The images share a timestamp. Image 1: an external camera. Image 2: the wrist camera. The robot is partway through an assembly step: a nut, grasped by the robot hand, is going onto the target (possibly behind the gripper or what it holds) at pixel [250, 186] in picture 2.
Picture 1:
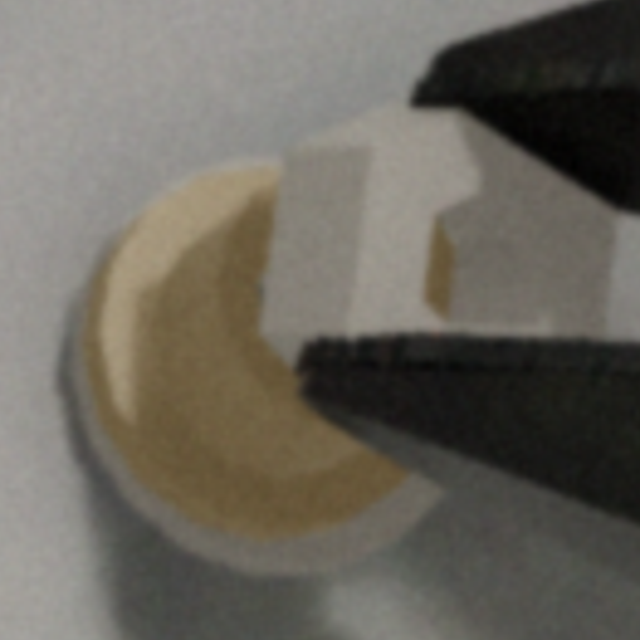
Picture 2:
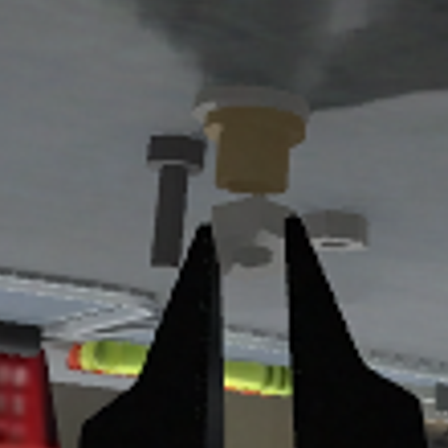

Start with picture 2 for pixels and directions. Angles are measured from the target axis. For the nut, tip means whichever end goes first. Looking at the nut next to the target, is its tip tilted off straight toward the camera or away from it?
Its tip is tilted off away from the camera.

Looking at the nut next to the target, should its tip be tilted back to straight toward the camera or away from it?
Its tip should be tilted back toward the camera.

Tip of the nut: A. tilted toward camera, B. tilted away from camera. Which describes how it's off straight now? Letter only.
B

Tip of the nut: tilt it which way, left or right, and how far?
5° to the right
